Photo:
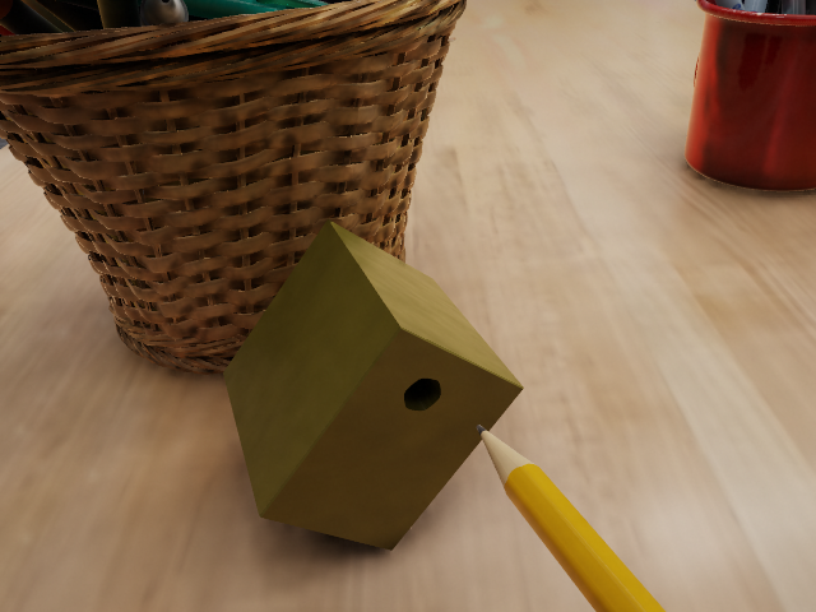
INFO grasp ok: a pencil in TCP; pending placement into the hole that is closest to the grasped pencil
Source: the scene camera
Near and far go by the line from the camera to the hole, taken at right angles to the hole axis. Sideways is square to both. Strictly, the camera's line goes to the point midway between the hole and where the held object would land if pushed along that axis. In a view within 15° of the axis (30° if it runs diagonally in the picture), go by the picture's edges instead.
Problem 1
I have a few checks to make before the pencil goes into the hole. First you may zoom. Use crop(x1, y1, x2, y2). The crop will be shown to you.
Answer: crop(260, 260, 540, 540)
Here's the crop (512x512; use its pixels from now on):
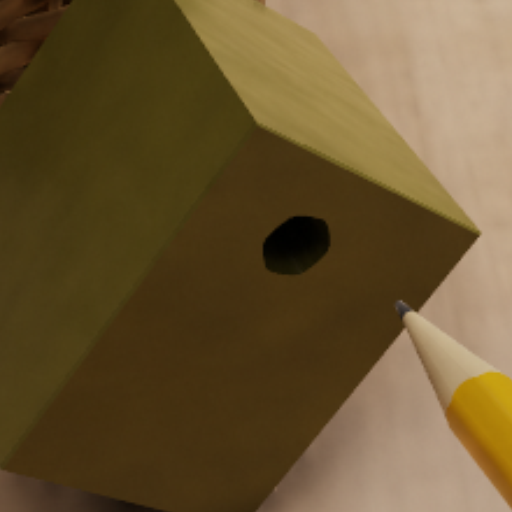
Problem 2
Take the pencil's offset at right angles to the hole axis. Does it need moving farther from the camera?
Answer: Yes.
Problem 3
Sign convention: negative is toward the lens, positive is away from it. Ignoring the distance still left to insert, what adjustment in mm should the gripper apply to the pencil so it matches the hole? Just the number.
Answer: 4.5
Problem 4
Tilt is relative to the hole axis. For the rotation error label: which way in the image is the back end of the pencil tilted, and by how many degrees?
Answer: Right, 3.0°
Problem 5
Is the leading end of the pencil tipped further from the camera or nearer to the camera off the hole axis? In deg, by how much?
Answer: Further, 5.5 degrees
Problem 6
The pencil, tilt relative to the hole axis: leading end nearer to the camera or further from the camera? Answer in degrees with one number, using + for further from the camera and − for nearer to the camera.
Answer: 5.5
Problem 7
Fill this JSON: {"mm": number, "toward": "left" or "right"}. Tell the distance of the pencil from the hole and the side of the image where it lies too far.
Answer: {"mm": 6.0, "toward": "right"}
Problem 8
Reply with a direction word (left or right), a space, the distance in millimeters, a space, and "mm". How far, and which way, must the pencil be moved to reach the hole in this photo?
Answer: left 6.0 mm
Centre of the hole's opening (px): (296, 245)
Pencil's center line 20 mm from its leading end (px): (489, 415)
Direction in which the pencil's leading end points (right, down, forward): [-0.35, -0.39, 0.85]
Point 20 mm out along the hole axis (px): (363, 352)
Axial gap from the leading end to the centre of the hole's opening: 20.6 mm
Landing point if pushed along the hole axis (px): (323, 195)
